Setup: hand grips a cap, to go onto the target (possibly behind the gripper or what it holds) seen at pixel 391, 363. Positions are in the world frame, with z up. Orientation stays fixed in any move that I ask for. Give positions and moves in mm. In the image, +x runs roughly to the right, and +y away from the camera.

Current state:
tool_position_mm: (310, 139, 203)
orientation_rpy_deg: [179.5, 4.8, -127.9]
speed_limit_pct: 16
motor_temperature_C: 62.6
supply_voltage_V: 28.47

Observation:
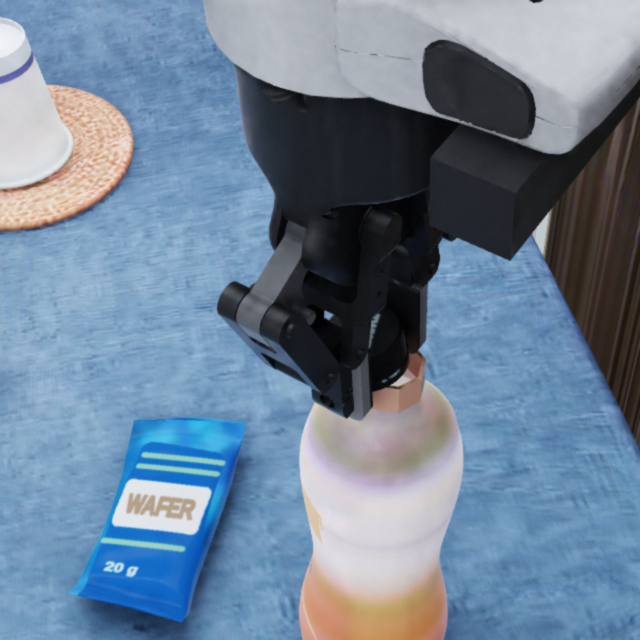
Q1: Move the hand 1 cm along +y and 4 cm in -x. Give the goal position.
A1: (270, 149, 203)
